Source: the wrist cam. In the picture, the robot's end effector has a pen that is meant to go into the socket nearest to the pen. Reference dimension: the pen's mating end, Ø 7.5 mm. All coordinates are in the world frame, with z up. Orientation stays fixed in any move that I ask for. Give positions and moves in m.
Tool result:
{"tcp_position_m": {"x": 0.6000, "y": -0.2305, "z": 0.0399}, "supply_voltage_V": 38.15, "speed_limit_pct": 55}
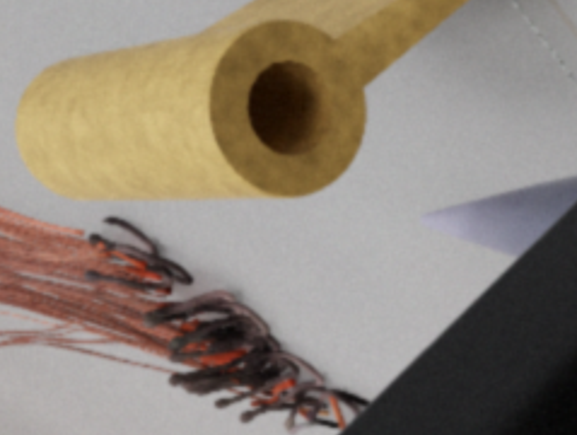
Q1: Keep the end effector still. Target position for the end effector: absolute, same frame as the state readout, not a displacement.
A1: {"x": 0.6000, "y": -0.2305, "z": 0.0399}
